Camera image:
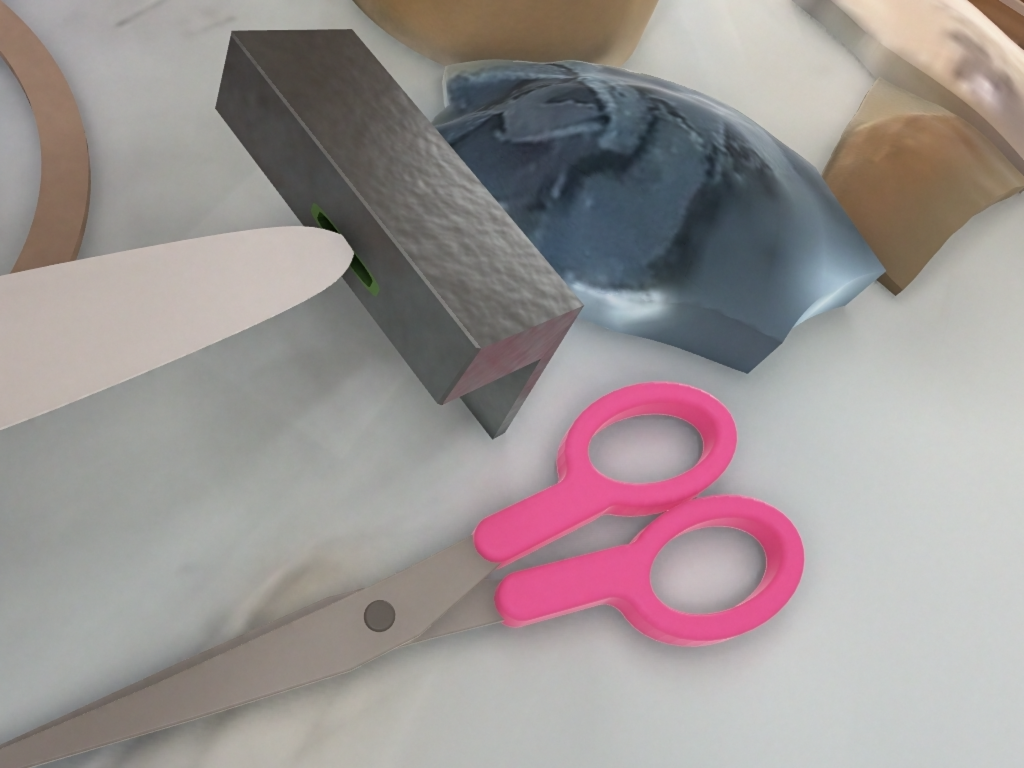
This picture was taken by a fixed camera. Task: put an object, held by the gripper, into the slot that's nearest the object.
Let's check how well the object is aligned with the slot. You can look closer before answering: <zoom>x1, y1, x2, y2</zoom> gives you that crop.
<zoom>50, 30, 530, 510</zoom>
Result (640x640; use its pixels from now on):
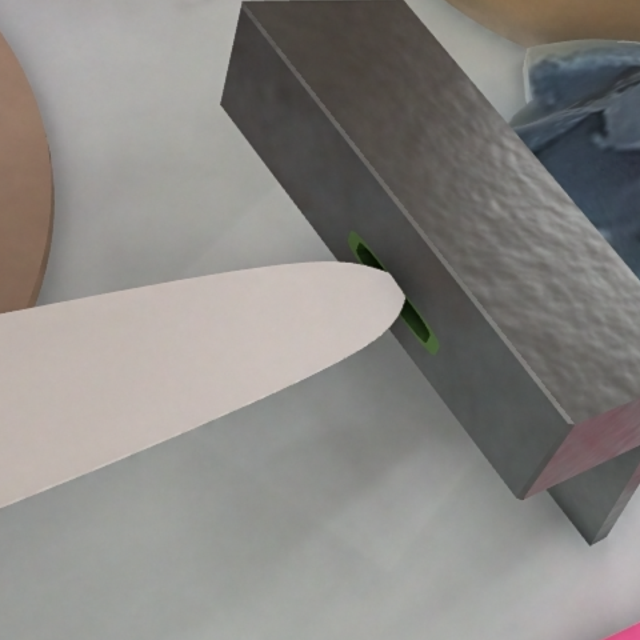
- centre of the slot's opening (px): [392, 292]
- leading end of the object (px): [395, 286]
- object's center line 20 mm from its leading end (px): [257, 328]
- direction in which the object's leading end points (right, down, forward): [0.63, -0.36, 0.69]
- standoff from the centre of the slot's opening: 2 mm
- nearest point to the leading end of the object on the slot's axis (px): [380, 295]
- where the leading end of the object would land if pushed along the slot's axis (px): [407, 283]

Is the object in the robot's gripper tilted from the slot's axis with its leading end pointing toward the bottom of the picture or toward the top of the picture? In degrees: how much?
2.4° up

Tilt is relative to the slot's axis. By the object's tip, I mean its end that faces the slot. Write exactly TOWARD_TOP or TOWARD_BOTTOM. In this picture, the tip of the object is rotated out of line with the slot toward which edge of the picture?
TOWARD_TOP

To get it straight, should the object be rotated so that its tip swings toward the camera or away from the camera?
Toward the camera

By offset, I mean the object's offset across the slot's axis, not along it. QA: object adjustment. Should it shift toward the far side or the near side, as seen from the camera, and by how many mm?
Far side, 4 mm

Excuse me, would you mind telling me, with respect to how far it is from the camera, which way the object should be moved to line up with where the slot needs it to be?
Farther from the camera

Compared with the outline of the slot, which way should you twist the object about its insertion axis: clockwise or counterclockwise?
Twist it counterclockwise.

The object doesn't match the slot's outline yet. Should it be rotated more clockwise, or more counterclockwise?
It should be rotated more counterclockwise.
